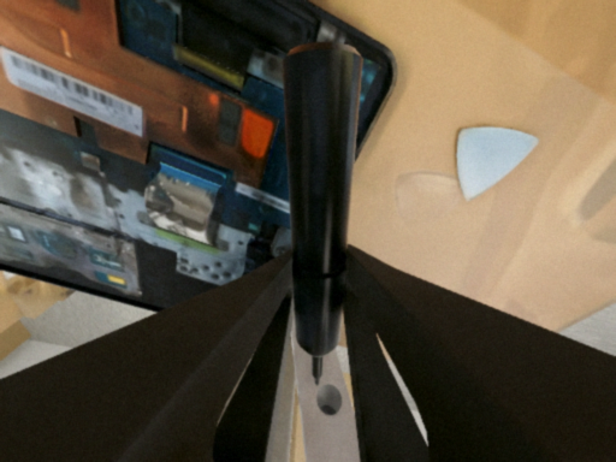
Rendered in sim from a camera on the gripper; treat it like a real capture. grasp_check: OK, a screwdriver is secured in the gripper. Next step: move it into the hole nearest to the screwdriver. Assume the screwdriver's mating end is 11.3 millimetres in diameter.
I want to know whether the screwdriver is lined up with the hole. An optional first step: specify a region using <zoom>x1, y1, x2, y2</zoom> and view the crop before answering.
<zoom>280, 310, 410, 440</zoom>
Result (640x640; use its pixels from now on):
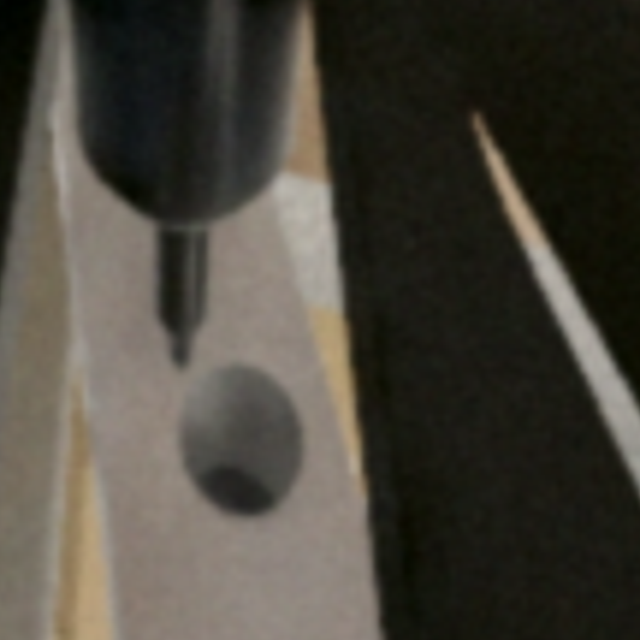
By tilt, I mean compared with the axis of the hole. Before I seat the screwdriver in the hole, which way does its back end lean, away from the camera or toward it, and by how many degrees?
Away from the camera, by 7 degrees.
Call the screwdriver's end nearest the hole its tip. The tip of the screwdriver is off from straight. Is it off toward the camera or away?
toward
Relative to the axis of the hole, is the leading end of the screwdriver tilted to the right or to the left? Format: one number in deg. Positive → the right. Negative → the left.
1
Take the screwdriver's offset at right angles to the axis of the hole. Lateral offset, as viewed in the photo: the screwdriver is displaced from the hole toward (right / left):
Left
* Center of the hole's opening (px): (241, 436)
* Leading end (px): (180, 367)
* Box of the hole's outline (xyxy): [178, 363, 303, 516]
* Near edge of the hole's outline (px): (236, 515)
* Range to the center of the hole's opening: 14.5 cm
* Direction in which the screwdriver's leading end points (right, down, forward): [0.01, 0.90, 0.44]
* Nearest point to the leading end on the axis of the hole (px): (248, 369)
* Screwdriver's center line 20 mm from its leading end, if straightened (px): (184, 271)
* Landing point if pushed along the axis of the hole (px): (178, 434)
